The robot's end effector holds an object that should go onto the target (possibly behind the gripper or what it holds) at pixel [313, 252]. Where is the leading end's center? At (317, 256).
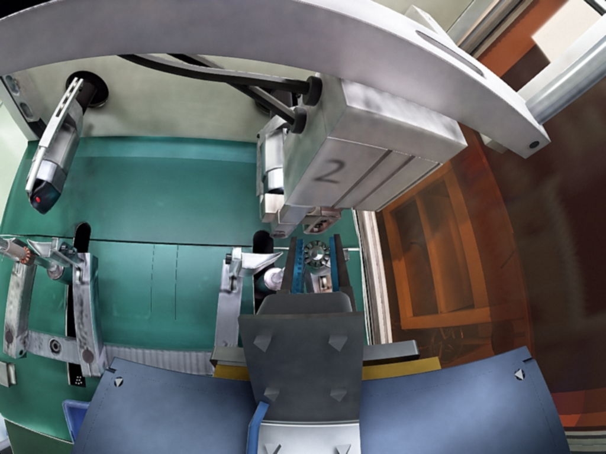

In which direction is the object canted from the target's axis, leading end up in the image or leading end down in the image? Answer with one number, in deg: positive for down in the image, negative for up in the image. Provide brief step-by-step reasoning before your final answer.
Leading end at (317, 256)
10 mm back along its center line: (316, 253)
If it were straight, that would be at (322, 252)
The difference has a component of 1.7 px down in the image
At about 1.5 px/mm, that's 1.7 / 1.5 = 1.1 mm
Its back end leans asin(1.1 / 10) = 6° that way, so its leading end points up in the image
Final answer: -6
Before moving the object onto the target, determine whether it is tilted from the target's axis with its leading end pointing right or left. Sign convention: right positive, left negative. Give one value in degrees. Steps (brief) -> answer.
Leading end at (317, 256)
10 mm back along its center line: (316, 253)
If it were straight, that would be at (322, 252)
The difference has a component of 5.7 px left
At about 1.45 px/mm, that's 5.7 / 1.45 = 3.9 mm
Its back end leans asin(3.9 / 10) = 23° that way, so its leading end points right
Final answer: 23
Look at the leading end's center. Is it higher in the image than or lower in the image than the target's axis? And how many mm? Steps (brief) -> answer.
Leading end at (317, 256), target at (313, 252)
Gap along the axis ≈ 5.0 mm
Pushed straight on, it lands at (314, 257)
Its miss has a component of 5.3 px down in the image
Scale that way ≈ 1.38 px/mm
Offset = 5.3 / 1.38 = 3.8 mm
Final answer: 3.8 mm lower
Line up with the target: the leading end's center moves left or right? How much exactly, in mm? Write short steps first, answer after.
Leading end at (317, 256), target at (313, 252)
Gap along the axis ≈ 5.0 mm
Pushed straight on, it lands at (314, 257)
Its miss has a component of 0.6 px right
Scale that way ≈ 1.35 px/mm
Offset = 0.6 / 1.35 = 0.4 mm
Final answer: 0.4 mm left
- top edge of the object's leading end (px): (316, 243)
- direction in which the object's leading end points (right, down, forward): [0.08, 0.25, 0.96]
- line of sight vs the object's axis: 8°
